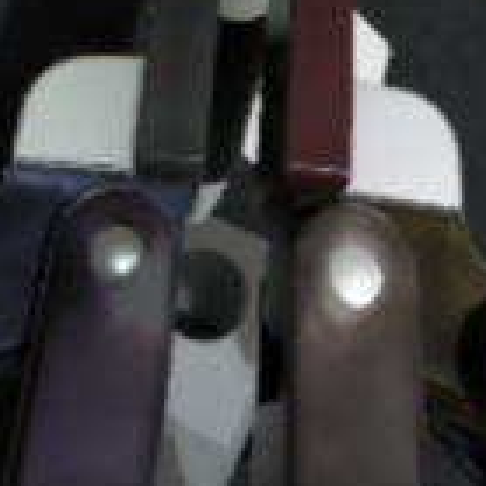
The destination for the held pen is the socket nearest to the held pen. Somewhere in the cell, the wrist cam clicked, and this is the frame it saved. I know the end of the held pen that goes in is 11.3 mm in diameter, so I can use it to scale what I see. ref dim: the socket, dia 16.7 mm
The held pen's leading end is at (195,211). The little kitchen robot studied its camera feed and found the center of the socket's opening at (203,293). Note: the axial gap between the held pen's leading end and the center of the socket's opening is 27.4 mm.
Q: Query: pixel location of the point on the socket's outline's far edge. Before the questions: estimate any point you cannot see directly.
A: (211,250)

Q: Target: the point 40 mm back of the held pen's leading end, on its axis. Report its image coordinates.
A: (223,61)

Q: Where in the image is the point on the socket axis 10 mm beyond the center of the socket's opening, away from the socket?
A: (210,260)

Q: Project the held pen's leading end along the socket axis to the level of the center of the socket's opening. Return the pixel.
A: (177,306)

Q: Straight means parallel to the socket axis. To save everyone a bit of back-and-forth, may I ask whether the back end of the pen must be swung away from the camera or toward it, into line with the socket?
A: Away

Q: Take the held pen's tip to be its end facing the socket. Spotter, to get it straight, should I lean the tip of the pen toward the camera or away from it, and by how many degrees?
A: Toward the camera, 5°

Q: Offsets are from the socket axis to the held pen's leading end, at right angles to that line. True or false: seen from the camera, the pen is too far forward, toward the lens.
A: True

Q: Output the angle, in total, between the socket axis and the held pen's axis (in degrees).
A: 5°

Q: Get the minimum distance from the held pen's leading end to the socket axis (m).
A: 0.0053 m
